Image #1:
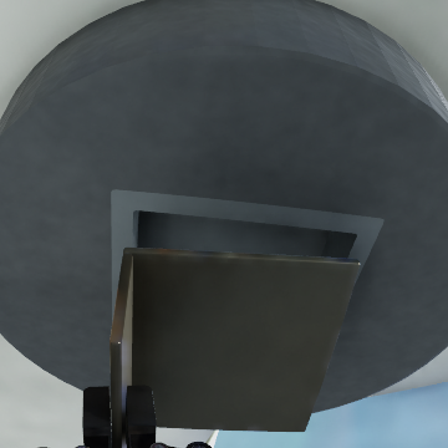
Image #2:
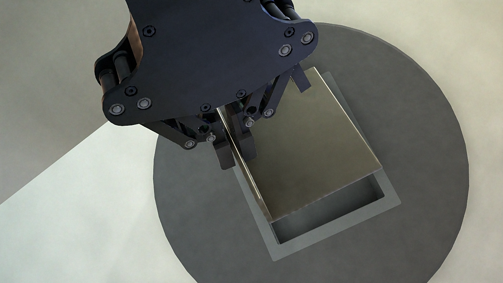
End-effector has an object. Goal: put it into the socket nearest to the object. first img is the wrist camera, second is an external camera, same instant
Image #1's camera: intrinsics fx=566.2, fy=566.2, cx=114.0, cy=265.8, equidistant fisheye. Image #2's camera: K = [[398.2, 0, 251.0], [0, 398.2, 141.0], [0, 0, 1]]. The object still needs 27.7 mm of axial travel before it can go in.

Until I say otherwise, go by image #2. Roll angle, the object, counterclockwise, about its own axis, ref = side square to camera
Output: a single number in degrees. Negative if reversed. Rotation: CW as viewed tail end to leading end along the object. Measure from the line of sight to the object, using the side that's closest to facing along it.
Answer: 15.7
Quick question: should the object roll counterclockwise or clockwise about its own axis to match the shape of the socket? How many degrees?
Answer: Clockwise, 2.1°
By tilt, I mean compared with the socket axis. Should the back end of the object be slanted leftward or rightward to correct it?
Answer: It should be slanted rightward.
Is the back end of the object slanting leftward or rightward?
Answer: It slants leftward.
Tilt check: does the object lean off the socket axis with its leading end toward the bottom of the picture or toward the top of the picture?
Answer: Down
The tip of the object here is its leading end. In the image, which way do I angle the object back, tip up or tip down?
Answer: Tip up
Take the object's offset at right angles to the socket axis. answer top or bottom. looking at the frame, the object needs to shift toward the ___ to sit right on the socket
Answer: bottom
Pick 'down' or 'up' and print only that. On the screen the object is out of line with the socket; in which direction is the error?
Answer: up
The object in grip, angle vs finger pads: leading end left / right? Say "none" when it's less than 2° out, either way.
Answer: Right
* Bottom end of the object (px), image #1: (229, 350)
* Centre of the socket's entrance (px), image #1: (229, 302)
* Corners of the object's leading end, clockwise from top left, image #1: (123, 245), (359, 257), (304, 427), (123, 420)
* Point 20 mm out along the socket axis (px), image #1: (228, 346)
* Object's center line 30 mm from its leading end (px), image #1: (233, 422)
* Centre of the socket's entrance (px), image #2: (302, 161)
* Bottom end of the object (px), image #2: (293, 139)
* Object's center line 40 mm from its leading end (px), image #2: (286, 104)
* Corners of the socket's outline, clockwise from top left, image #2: (227, 130), (325, 84), (385, 196), (278, 245)
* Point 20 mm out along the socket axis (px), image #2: (302, 155)
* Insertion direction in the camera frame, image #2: [0.13, 0.24, 0.96]
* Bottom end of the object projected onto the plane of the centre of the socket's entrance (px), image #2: (295, 150)
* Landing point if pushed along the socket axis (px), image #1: (229, 286)
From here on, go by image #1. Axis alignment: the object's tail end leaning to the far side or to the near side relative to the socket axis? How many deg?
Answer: Near side, 12.3°
